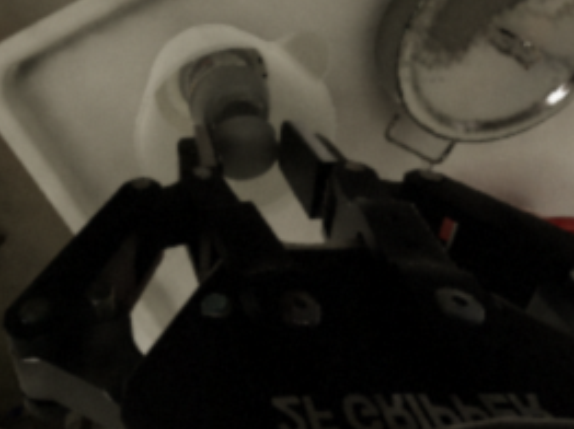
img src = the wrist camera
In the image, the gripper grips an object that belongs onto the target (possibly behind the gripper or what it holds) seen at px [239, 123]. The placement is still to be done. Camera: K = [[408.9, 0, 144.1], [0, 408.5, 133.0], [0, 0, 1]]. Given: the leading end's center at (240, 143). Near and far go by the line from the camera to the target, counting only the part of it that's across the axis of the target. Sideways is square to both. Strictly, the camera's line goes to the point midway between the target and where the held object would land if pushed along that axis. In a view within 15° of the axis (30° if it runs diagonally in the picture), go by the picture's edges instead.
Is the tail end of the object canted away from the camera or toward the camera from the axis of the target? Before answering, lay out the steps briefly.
If it were straight, the object would be seen about 28° from end-on
It's seen about 42° from end-on
Its tail end leans 42 - 28 = 14° away from the camera, so its leading end points toward the camera
Answer: away
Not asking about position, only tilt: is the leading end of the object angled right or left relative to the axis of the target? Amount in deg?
right, 6 degrees
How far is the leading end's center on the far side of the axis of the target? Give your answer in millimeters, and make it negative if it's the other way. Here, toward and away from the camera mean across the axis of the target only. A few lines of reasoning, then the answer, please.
Leading end at (240, 143), target at (239, 123)
Gap along the axis ≈ 9.2 mm
Pushed straight on, it lands at (236, 134)
Its miss has a component of 9.4 px away from the camera
Scale that way ≈ 2.05 px/mm
Offset = 9.4 / 2.05 = 4.6 mm
Answer: +4.6
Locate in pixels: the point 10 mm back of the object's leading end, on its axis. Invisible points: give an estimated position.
(245, 159)
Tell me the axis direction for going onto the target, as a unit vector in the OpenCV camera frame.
[0.01, -0.41, 0.91]
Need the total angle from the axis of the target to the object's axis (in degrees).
15 degrees
